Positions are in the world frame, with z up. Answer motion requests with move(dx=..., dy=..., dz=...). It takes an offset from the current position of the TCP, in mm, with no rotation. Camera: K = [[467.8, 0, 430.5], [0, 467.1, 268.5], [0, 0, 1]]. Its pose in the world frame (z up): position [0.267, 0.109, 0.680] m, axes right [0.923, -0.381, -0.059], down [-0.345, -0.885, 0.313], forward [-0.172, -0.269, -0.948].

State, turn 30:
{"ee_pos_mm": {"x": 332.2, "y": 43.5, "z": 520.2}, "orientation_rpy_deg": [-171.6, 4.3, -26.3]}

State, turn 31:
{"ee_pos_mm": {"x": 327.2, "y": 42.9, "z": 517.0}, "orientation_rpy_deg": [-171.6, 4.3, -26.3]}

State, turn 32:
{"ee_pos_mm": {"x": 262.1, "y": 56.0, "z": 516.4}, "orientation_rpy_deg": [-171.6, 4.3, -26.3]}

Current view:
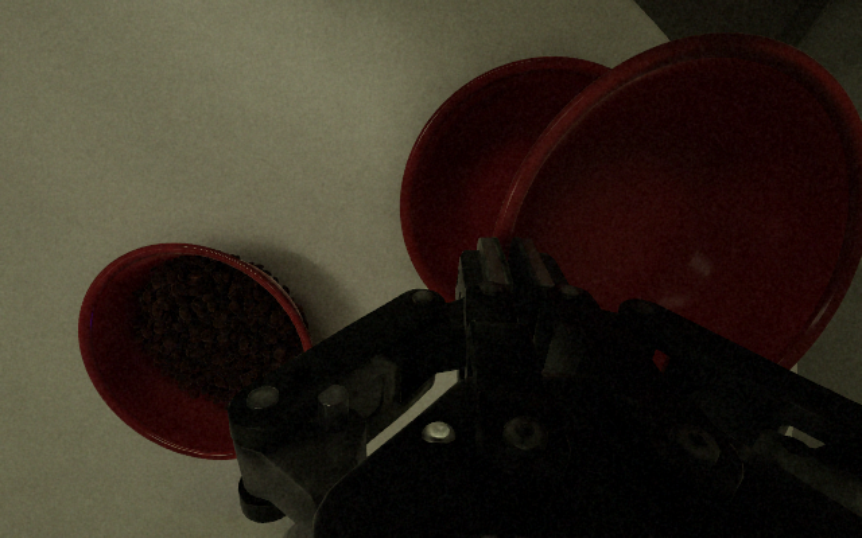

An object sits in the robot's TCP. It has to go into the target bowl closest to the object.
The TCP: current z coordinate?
516.4 mm
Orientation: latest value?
[-171.6, 4.3, -26.3]
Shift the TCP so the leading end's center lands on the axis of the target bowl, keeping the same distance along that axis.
move(dx=-26.3, dy=13.1, dz=0.0)
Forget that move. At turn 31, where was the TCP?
{"x": 327.2, "y": 42.9, "z": 517.0}
